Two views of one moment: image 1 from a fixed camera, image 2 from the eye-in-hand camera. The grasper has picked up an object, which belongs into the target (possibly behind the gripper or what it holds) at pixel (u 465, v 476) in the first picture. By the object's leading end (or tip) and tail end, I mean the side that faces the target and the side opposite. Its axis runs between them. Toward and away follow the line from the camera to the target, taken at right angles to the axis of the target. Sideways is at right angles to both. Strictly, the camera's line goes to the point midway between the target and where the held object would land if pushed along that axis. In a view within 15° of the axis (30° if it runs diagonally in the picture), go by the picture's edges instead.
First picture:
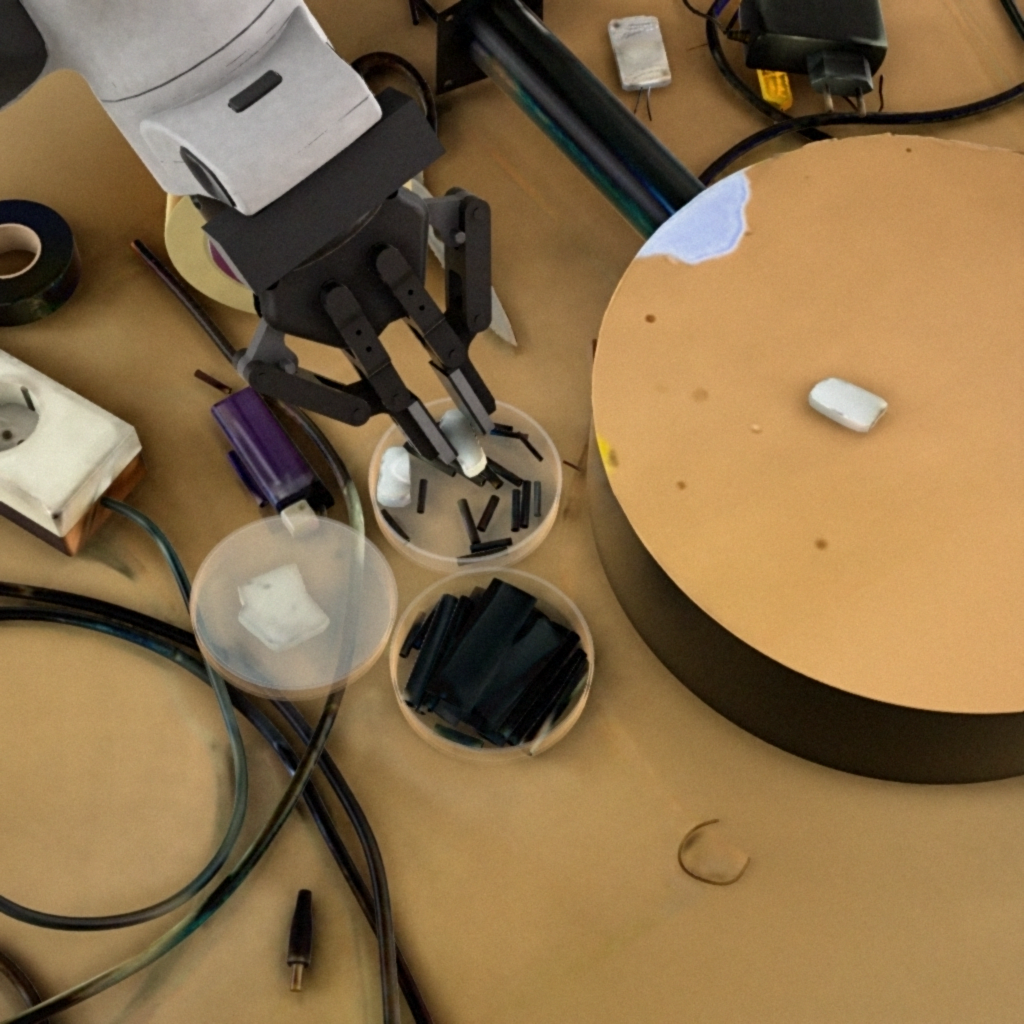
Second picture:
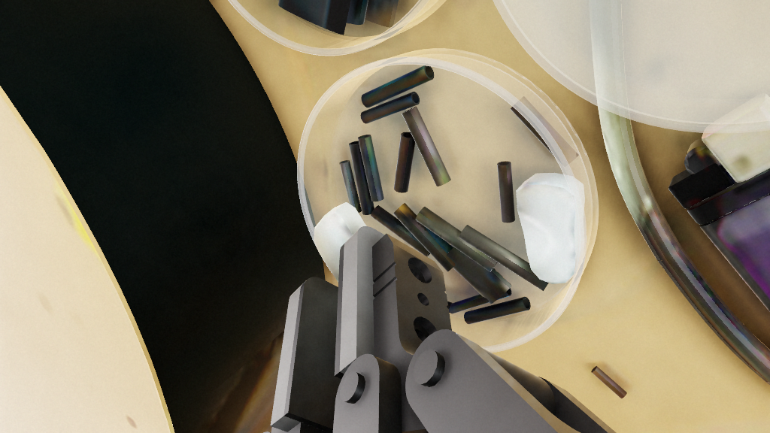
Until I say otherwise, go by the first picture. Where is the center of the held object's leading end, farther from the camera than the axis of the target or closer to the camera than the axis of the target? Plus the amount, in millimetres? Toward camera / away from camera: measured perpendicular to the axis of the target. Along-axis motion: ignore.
farther, 0.4 mm
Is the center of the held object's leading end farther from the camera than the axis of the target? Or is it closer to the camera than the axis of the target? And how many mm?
farther, 0.4 mm
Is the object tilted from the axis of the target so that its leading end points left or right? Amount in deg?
right, 12°
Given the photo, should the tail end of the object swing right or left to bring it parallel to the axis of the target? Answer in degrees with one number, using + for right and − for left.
12
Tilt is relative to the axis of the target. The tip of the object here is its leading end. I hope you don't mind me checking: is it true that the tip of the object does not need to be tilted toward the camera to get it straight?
No
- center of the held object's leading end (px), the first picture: (464, 446)
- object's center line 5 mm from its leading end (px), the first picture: (462, 440)
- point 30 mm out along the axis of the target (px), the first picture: (464, 442)
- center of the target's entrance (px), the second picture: (421, 220)
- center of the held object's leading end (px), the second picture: (371, 264)
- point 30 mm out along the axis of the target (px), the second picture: (362, 270)
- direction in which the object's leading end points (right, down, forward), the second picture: [0.36, -0.36, 0.86]
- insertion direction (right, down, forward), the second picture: [0.53, -0.41, 0.74]
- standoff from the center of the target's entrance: 25.8 mm
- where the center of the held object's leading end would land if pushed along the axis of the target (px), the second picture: (420, 221)
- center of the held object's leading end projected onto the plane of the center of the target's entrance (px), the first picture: (466, 475)
